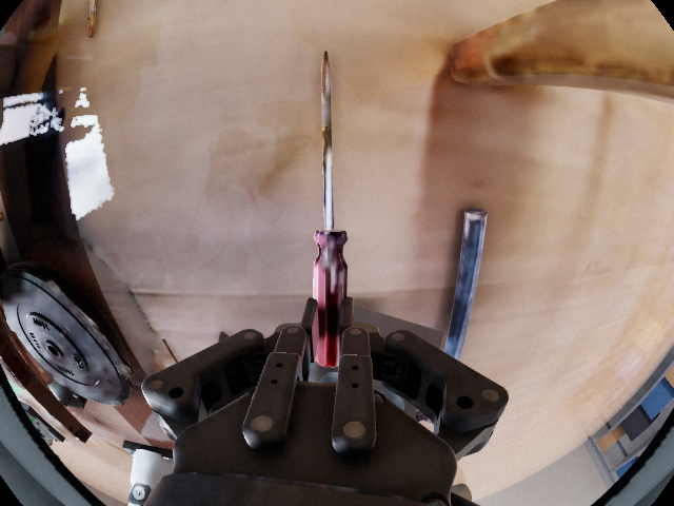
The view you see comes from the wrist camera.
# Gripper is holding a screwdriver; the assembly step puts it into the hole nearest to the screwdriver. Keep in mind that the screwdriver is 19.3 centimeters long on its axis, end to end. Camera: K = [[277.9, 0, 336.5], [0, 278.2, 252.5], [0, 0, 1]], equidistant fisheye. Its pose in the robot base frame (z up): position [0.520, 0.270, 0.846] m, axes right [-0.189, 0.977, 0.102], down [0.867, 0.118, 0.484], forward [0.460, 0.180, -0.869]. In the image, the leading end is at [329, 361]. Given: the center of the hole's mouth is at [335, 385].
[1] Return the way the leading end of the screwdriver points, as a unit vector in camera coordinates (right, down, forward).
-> [-0.01, 0.98, 0.18]
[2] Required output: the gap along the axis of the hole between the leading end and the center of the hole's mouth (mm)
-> 14.4 mm
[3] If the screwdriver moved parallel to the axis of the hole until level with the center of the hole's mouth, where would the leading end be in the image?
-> [330, 374]
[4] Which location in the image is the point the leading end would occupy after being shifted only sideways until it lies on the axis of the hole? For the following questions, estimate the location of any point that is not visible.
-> [335, 372]
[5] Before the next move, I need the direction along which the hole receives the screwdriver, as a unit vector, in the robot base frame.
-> [0.98, 0.21, 0.00]
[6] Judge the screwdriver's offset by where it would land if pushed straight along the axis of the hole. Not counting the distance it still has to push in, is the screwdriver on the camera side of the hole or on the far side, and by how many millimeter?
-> On the far side, 8.9 mm.
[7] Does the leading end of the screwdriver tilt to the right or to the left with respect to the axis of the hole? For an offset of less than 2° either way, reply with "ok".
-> left
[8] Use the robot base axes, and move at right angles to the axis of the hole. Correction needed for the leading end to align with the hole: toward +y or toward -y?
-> +y
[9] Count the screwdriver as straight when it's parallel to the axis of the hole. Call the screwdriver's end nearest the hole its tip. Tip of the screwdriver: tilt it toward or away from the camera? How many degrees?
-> Away, 18.9°
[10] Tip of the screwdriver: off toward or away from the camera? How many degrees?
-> Toward, 18.9°
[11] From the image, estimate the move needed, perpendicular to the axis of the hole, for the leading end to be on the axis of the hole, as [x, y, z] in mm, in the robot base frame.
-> [-0.5, 2.5, 9.1]
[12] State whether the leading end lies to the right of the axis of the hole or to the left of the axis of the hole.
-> left
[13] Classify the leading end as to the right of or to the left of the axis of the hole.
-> left
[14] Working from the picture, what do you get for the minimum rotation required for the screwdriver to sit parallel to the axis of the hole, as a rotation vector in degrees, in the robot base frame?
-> [-4, 18, 4]
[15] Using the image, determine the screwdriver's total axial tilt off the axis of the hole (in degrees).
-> 19.1°
